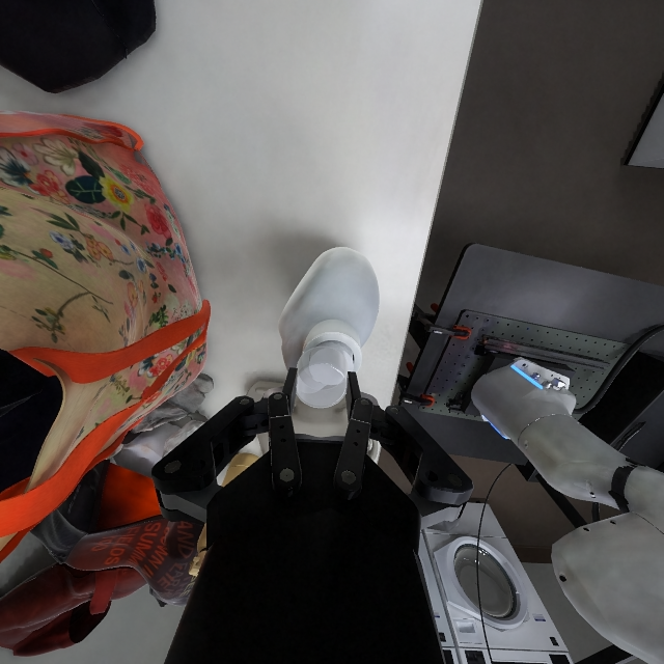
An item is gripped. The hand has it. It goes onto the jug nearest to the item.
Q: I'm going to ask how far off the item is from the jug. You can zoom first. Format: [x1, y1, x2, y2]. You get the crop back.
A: [240, 290, 370, 420]
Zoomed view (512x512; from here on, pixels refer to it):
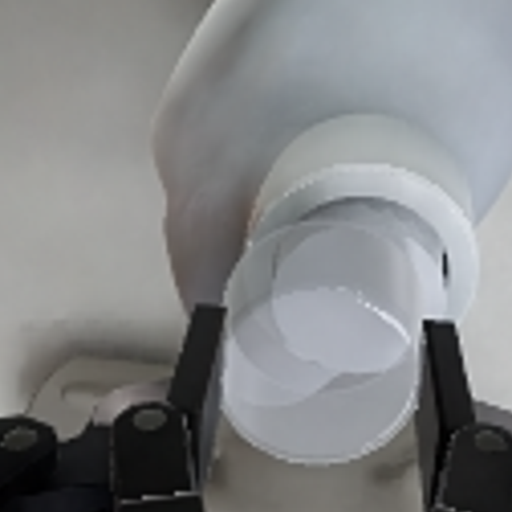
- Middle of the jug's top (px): (358, 302)
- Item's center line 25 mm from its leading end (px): (320, 376)
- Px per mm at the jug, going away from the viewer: 3.7
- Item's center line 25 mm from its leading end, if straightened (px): (319, 380)
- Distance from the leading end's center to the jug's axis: 7.8 mm
